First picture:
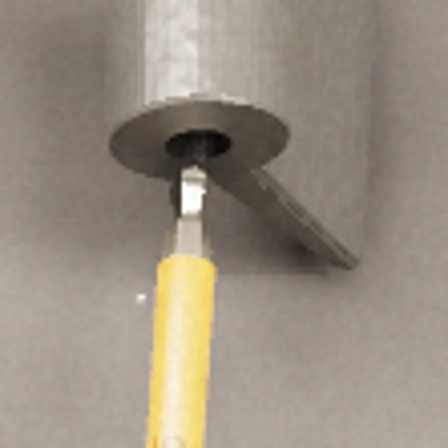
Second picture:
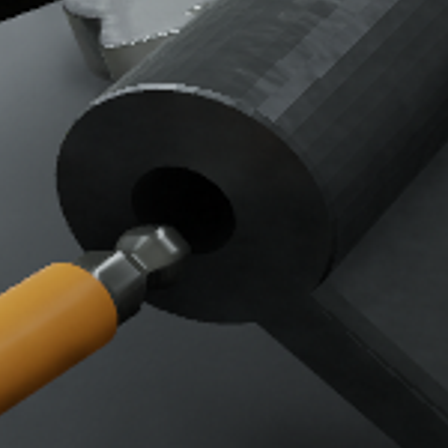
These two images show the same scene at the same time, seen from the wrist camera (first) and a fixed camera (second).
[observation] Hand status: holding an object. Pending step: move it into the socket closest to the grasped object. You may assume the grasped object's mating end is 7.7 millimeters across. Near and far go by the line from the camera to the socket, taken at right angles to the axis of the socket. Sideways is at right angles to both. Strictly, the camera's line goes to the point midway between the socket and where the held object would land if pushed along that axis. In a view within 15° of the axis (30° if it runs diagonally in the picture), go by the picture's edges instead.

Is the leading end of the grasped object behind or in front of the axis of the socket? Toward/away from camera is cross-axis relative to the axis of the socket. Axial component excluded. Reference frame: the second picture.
behind
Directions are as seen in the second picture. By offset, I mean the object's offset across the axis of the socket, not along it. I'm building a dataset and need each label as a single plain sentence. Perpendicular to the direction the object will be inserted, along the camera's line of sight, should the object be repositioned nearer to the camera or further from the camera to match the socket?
It should be repositioned nearer to the camera.
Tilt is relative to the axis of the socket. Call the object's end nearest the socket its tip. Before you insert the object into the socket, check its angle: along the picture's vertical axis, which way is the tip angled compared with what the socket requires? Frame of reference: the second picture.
Down
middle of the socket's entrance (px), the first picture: [198, 145]
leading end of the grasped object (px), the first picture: [193, 173]
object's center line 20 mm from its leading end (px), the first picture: [182, 331]
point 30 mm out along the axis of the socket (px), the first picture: [196, 392]
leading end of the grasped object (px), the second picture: [168, 246]
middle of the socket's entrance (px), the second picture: [181, 210]
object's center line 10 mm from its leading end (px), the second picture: [92, 295]
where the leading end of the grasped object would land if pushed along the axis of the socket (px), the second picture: [184, 231]
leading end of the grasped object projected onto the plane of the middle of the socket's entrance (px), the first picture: [193, 152]
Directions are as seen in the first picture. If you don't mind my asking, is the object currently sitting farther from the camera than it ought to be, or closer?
farther
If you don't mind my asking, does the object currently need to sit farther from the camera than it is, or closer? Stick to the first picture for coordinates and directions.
closer
